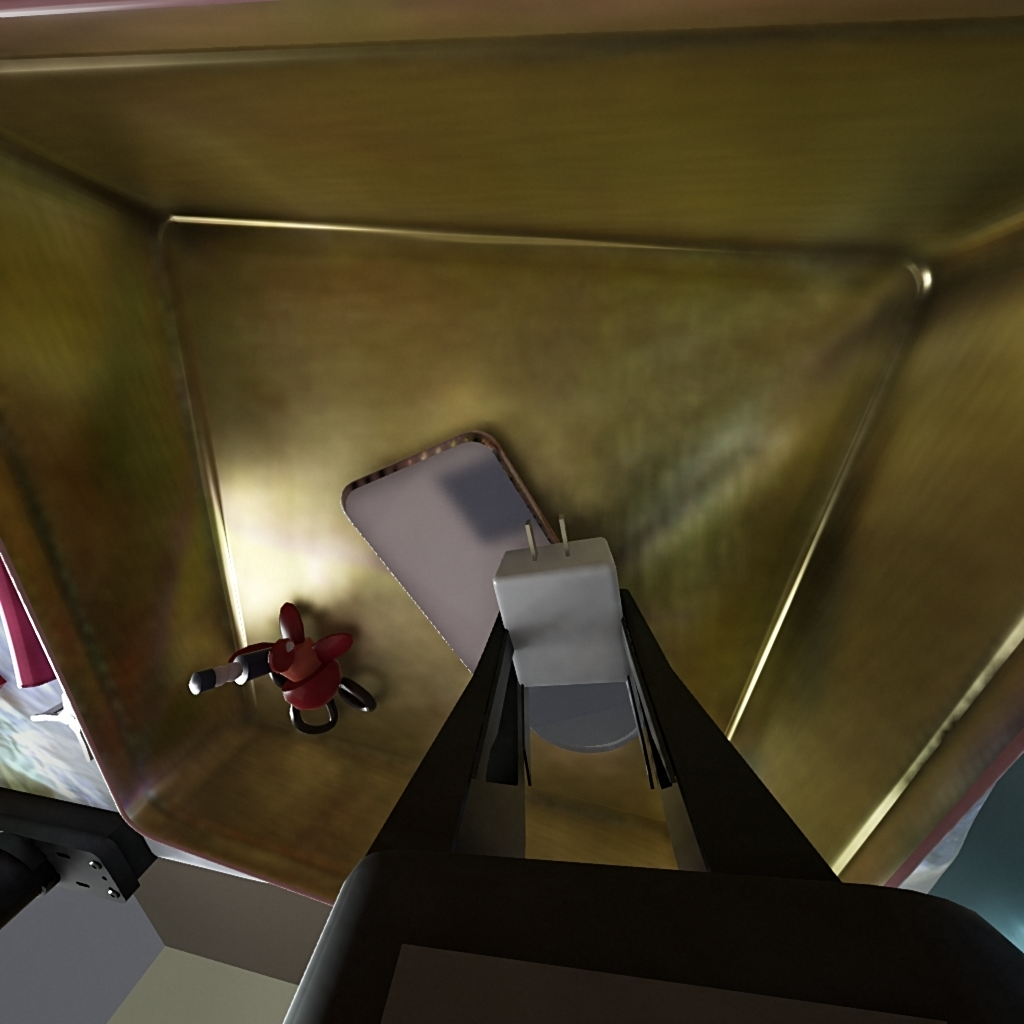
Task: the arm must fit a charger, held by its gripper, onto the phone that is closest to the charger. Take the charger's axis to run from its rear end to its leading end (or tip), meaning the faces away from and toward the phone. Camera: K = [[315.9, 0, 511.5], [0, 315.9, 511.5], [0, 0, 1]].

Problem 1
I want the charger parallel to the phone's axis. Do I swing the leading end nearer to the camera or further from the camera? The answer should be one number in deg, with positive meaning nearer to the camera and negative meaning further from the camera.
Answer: 0
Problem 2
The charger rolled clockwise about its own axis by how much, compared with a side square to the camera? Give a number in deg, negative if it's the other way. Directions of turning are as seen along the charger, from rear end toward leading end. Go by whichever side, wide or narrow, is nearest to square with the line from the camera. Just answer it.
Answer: -10
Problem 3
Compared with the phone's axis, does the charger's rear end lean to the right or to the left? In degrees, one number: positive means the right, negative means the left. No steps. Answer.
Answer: +1
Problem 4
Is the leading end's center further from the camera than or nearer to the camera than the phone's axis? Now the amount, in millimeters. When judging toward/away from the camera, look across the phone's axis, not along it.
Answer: Nearer, 12.3 mm
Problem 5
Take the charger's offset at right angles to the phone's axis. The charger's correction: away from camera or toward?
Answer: Away from the camera.
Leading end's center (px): (562, 594)
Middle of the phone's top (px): (492, 599)
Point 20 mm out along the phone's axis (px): (480, 626)
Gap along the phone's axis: 2.1 mm
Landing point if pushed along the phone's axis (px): (562, 591)
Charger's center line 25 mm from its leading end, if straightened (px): (561, 632)
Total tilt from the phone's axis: 1°
